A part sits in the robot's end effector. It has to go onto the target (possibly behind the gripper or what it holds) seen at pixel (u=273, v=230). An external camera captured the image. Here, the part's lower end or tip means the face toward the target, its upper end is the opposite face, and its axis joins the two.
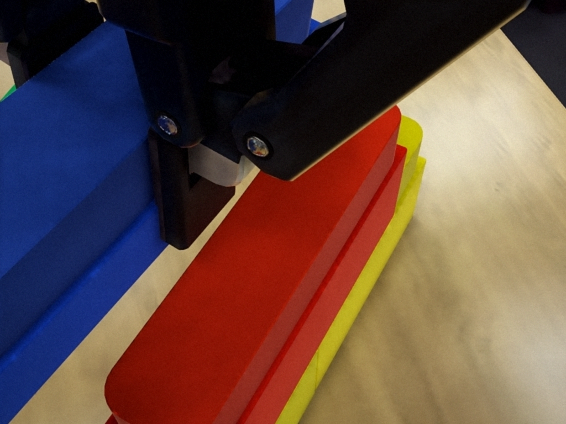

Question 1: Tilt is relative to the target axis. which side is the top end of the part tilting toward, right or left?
right
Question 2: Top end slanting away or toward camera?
toward
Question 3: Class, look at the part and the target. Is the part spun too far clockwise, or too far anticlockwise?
clockwise
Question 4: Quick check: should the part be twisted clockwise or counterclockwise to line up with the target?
counterclockwise
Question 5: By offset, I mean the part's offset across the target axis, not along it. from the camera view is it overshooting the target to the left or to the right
to the left
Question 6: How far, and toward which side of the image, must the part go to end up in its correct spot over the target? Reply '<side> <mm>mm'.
right 33mm
